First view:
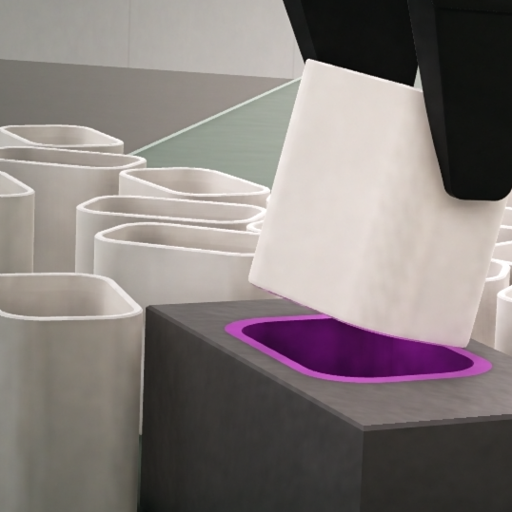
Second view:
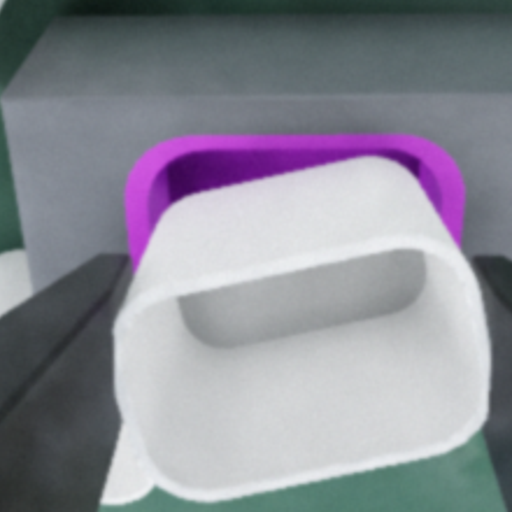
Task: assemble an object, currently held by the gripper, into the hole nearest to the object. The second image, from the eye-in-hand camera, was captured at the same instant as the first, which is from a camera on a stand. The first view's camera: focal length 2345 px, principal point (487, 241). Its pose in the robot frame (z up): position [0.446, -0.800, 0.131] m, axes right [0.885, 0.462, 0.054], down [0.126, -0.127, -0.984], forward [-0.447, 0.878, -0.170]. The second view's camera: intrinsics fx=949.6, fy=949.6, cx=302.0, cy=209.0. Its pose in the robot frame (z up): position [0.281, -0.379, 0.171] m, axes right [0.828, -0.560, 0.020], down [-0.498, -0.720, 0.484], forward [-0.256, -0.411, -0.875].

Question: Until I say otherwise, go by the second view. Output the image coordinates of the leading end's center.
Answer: (296, 257)
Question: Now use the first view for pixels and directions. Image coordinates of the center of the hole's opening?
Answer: (355, 346)
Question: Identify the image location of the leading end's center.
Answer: (355, 315)
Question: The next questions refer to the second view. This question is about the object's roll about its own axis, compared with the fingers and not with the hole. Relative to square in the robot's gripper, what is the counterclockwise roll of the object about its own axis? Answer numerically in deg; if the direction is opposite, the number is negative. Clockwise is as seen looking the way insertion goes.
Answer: 13
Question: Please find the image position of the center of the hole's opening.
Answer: (295, 237)
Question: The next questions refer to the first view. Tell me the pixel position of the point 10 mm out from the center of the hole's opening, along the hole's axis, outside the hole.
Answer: (357, 291)
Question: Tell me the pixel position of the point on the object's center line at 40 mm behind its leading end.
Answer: (414, 99)
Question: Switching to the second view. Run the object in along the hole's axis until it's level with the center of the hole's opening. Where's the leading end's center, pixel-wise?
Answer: (295, 238)
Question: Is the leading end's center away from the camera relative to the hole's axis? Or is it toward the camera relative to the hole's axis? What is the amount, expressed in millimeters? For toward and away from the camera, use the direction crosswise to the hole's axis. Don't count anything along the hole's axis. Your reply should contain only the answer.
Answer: Away, 0.2 mm
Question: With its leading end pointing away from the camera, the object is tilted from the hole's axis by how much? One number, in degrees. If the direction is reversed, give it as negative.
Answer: 14
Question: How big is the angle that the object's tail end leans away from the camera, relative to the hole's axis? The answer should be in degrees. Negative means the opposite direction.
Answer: -14
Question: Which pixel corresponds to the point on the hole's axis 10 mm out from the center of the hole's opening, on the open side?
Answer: (296, 271)
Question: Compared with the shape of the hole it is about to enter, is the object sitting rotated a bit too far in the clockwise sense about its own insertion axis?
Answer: No
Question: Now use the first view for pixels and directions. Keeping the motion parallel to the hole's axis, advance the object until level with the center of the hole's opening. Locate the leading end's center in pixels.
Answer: (354, 346)
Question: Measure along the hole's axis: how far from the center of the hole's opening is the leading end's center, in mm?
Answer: 5.7 mm
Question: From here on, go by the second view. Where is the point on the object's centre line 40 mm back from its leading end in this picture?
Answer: (302, 366)
